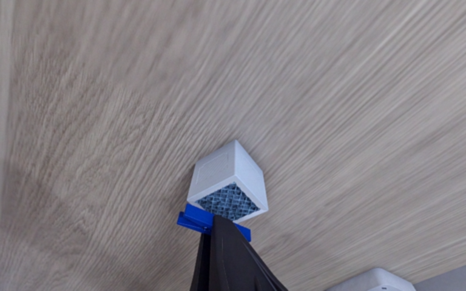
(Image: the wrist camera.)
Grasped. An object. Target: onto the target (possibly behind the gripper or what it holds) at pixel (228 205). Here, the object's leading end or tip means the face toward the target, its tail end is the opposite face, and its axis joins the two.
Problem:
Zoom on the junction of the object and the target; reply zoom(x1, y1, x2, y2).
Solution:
zoom(100, 81, 310, 291)
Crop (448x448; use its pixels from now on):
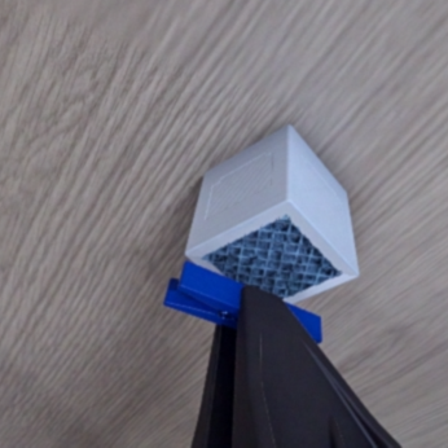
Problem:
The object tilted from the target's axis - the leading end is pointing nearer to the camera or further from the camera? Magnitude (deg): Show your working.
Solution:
If it were straight, the object would be seen about 54° from end-on
It's seen about 58° from end-on
Its tail end leans 58 - 54 = 4° further from the camera, so its leading end points nearer to the camera
Answer: nearer, 4°
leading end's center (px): (249, 296)
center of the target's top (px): (273, 265)
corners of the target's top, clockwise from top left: (181, 253), (289, 198), (361, 276), (260, 318)
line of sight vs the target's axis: 50°
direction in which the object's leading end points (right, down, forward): [0.02, -0.61, 0.79]
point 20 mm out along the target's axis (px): (270, 325)
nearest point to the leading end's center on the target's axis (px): (271, 298)
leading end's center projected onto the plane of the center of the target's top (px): (252, 264)
